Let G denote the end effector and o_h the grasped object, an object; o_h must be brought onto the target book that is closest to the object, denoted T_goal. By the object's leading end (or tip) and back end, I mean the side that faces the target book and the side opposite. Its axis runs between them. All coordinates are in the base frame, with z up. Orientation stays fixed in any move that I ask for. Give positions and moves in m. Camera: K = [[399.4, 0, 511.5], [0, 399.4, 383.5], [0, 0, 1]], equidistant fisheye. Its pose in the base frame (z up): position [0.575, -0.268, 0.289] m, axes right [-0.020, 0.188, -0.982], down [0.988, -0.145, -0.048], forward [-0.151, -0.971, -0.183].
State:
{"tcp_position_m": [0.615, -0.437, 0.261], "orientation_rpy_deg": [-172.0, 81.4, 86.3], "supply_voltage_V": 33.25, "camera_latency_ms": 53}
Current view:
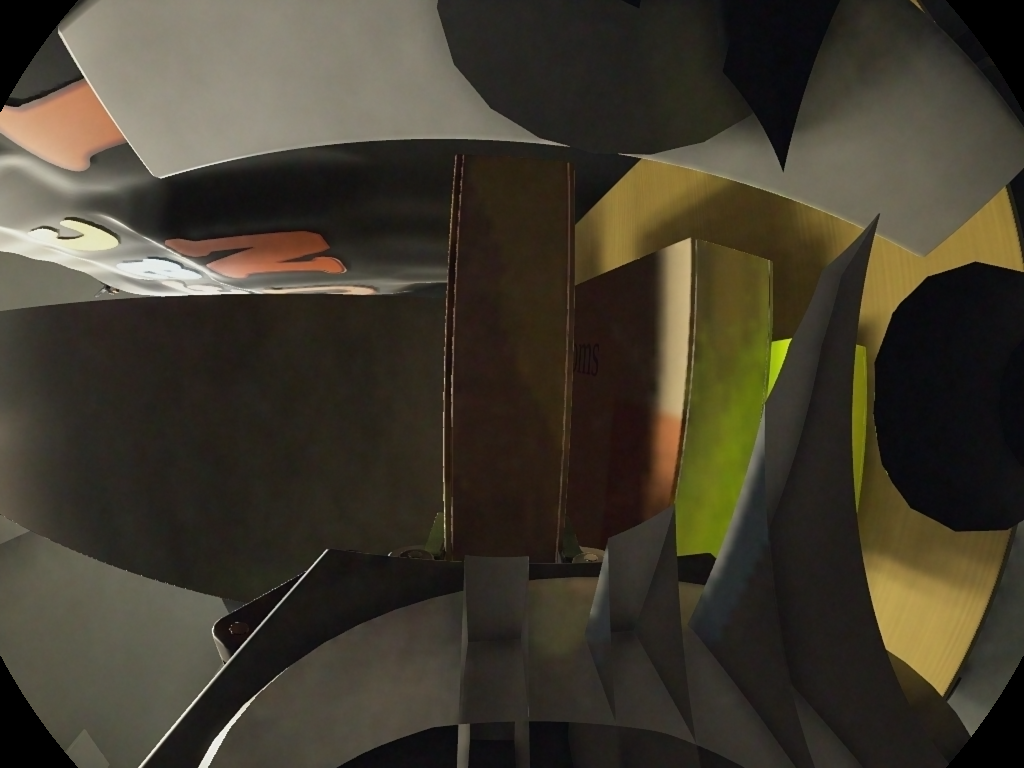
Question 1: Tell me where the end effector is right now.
[0.615, -0.437, 0.261]

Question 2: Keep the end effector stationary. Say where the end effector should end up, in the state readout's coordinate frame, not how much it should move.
[0.615, -0.437, 0.261]
